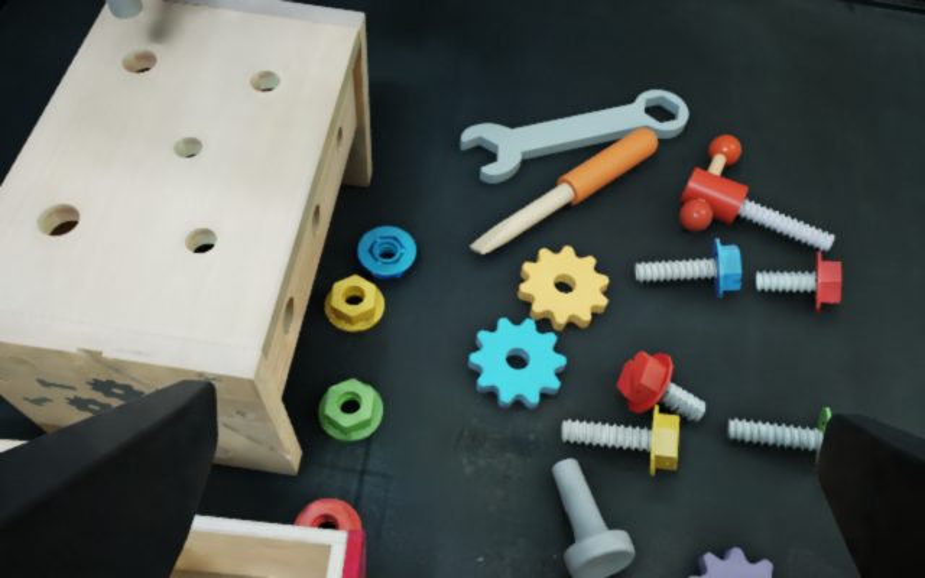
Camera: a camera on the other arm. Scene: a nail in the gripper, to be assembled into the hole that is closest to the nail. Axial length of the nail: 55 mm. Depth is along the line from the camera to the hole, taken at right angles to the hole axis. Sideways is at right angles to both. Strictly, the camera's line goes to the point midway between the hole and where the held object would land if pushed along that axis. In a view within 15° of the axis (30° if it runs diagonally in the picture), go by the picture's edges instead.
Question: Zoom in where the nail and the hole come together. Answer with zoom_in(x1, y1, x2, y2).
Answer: zoom_in(70, 0, 220, 150)
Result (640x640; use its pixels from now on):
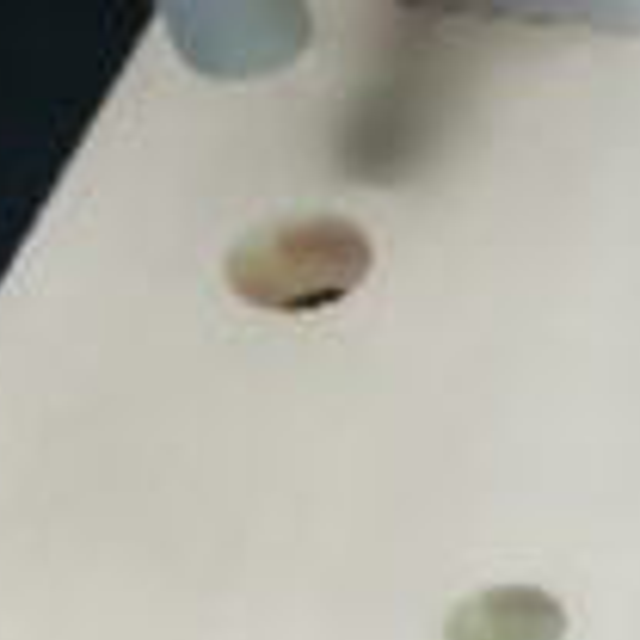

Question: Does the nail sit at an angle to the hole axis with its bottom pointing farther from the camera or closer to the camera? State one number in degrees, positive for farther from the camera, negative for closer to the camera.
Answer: -3.8

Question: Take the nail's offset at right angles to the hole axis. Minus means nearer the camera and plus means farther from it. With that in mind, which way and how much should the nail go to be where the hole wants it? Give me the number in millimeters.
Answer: -2.3 mm

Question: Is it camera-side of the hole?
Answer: No.

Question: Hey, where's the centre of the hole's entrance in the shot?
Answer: (298, 260)

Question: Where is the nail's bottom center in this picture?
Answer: (247, 38)

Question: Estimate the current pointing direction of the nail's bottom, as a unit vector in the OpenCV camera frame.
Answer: [0.00, 0.55, 0.83]

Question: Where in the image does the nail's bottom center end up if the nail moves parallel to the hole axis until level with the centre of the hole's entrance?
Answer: (322, 239)

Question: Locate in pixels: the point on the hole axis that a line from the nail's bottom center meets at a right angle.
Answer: (222, 59)

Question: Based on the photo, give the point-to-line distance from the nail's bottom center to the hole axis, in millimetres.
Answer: 3.9 mm
